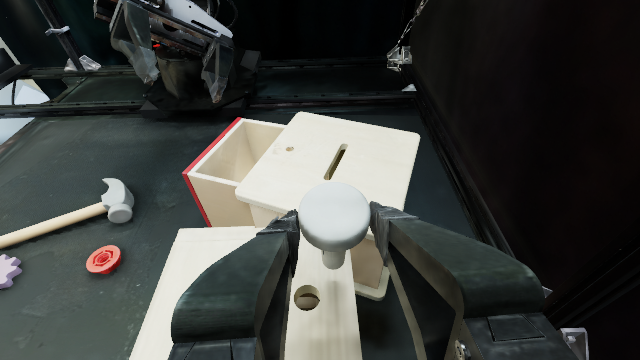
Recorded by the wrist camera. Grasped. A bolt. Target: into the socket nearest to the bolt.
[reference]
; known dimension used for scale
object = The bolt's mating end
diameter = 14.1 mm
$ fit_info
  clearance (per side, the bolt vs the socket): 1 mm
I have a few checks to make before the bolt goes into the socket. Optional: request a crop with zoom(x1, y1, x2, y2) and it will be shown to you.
zoom(270, 170, 430, 330)
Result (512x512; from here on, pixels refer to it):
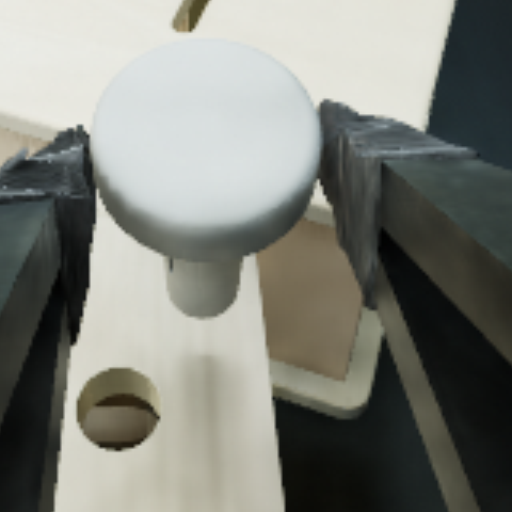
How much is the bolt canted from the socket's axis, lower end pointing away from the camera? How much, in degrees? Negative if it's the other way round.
7
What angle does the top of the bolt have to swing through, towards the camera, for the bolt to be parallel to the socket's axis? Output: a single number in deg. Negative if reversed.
-7
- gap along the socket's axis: 19 mm
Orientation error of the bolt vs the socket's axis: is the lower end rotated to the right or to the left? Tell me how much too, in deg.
0°
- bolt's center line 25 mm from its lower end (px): [203, 223]
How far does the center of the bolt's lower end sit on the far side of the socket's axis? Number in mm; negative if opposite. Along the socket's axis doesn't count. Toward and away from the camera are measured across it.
14
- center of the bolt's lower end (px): [202, 284]
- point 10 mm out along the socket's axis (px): [115, 383]
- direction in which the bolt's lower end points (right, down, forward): [0.03, 0.62, 0.78]
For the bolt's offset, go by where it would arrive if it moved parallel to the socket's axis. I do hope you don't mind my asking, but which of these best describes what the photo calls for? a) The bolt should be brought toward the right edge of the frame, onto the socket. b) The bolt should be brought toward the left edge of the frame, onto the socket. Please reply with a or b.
b
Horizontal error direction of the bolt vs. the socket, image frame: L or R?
R
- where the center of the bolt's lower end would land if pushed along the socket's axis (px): [202, 333]
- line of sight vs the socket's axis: 25°
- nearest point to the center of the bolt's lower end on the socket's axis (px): [112, 361]
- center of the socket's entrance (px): [118, 407]
